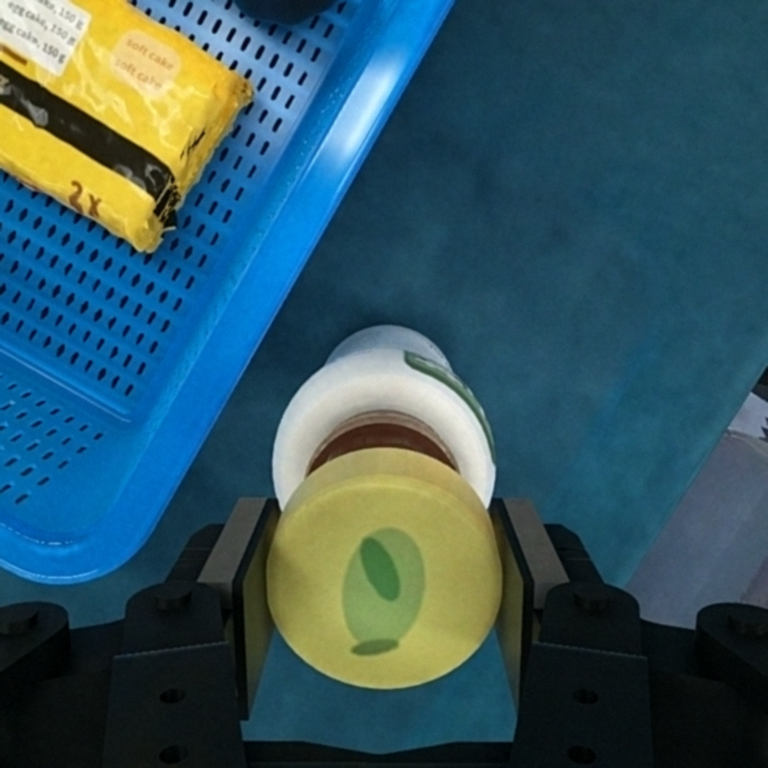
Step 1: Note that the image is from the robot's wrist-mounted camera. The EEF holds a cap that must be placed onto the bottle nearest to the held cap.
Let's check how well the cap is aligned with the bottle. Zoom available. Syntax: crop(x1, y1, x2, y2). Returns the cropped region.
crop(170, 300, 630, 760)
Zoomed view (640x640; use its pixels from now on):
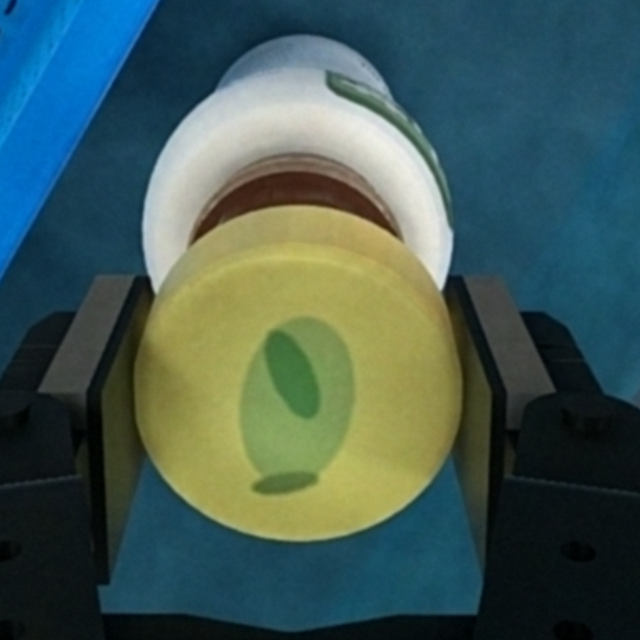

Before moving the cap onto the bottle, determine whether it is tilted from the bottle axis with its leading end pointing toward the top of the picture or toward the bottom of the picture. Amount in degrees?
Up, 10°

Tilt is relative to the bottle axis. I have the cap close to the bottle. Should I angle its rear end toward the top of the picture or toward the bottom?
Top

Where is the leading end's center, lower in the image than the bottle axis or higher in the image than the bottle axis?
Higher
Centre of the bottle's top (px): (294, 297)
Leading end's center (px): (299, 343)
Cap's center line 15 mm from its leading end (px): (296, 402)
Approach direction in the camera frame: [0.01, -0.12, 0.99]
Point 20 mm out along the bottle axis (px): (293, 334)
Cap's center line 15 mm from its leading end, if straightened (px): (298, 382)
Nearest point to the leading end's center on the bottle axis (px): (291, 376)
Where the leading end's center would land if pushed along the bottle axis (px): (301, 271)
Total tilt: 10°
